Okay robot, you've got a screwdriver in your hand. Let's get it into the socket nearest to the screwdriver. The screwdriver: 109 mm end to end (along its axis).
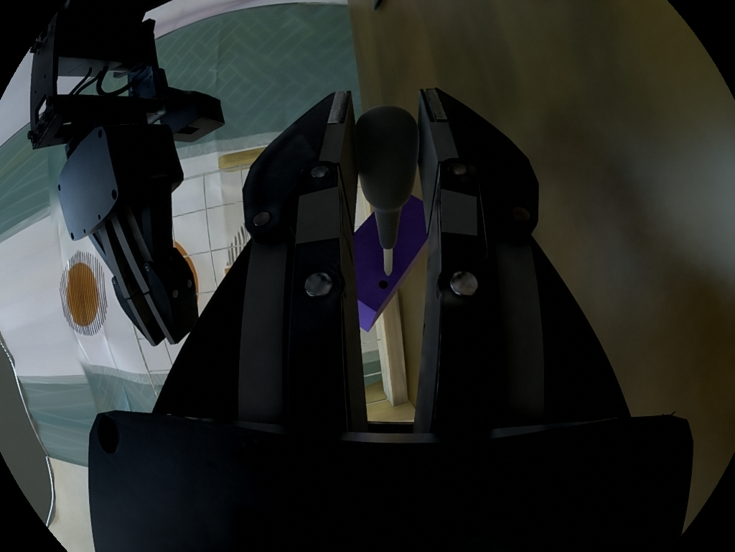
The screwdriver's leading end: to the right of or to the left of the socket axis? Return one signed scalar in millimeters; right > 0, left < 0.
1
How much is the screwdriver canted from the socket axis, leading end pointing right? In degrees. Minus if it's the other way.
9
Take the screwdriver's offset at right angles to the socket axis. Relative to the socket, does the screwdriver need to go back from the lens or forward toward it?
Forward toward the lens, 7 mm.
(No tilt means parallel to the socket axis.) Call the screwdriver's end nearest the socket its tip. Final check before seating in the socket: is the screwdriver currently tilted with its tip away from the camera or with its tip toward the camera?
It is tilted with its tip 5° away from the camera.
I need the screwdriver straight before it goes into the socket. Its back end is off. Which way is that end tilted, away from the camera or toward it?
Toward the camera.
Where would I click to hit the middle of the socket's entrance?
(383, 284)
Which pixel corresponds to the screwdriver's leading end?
(388, 273)
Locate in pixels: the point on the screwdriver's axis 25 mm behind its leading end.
(388, 253)
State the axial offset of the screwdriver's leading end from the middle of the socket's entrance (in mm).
2
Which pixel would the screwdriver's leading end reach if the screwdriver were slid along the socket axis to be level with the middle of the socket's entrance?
(387, 275)
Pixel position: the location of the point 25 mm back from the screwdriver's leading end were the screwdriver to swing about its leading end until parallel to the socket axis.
(396, 252)
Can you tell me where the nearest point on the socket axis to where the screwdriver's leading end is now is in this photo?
(383, 283)
